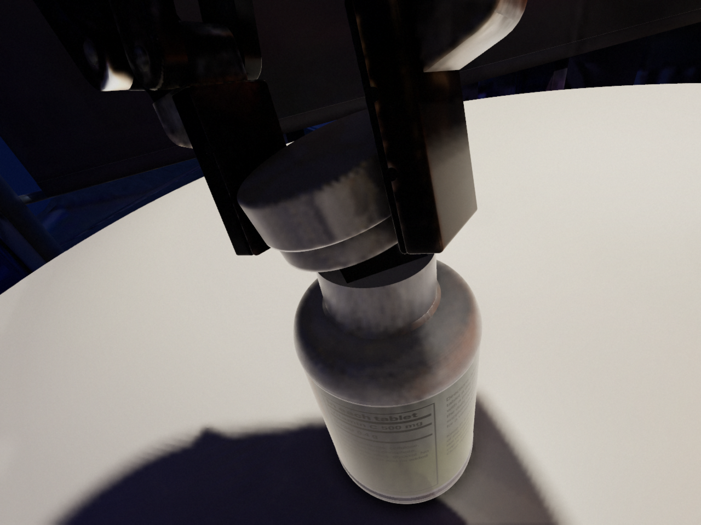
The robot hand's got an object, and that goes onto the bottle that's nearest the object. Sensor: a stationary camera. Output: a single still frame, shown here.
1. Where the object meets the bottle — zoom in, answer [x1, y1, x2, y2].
[270, 150, 530, 410]
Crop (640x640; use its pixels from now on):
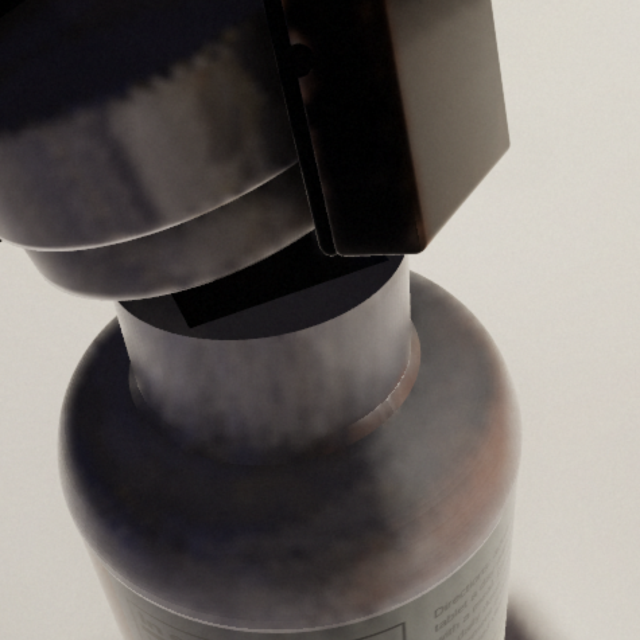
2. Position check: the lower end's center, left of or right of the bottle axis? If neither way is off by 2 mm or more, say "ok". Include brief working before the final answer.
Lower end at [207, 166], bottle at [252, 240]
Gap along the axis ≈ 12.4 mm
Pushed straight on, it lands at [226, 273]
Its miss has a component of 31.1 px left
Scale that way ≈ 9.69 px/mm
Offset = 31.1 / 9.69 = 3.2 mm
Answer: left
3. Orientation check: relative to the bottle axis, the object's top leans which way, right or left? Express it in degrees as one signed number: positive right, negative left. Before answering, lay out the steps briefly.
Lower end at [207, 166]
10 mm back along its center line: [161, 72]
If it were straight, that would be at [188, 64]
The difference has a component of 27.6 px left
At about 11.65 px/mm, that's 27.6 / 11.65 = 2.4 mm
Its top leans asin(2.4 / 10) = 14° that way, so its lower end points right
Answer: -14
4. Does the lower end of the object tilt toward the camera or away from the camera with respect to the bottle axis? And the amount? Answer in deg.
toward, 1 degree
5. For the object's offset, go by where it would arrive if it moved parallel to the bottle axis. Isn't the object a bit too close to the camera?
Yes
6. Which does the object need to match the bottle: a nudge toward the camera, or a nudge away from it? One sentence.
It needs a nudge away from the camera.
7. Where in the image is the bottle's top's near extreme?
[272, 337]
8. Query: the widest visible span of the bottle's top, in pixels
306 px
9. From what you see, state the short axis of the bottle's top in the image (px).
172 px
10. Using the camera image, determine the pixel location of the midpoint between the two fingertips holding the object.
[189, 226]
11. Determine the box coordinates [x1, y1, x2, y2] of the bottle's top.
[103, 164, 407, 340]
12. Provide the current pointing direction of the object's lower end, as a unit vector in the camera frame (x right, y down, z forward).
[0.40, 0.74, 0.54]
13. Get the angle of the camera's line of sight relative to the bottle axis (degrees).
56 degrees
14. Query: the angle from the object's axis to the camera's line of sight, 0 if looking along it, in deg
64 degrees
